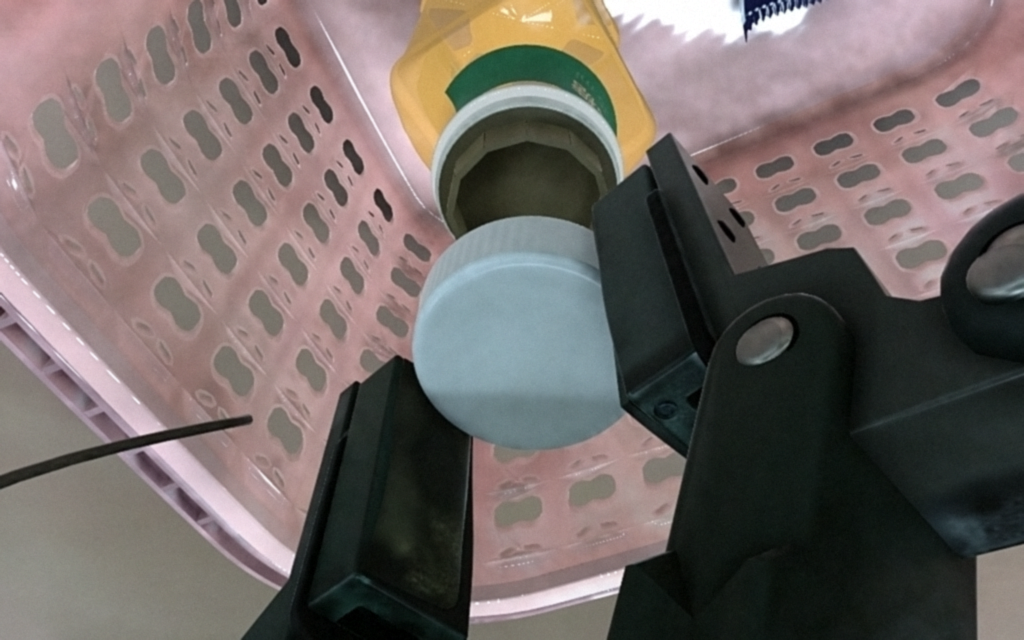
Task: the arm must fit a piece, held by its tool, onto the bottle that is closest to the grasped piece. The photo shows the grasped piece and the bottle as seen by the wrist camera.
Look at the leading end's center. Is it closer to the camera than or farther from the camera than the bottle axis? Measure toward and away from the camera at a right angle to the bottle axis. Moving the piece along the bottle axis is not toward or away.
Farther

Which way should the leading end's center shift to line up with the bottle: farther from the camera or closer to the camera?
Closer

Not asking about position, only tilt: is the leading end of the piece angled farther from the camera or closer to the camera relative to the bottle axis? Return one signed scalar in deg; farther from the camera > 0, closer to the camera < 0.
4

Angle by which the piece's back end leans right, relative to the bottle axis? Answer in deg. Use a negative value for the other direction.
-4
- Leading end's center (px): (533, 319)
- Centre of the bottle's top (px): (528, 212)
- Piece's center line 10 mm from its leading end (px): (530, 352)
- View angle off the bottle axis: 27°
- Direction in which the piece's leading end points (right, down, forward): [0.06, -0.52, 0.85]
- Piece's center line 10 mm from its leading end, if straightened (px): (534, 355)
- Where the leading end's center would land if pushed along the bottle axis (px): (528, 230)
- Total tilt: 5°
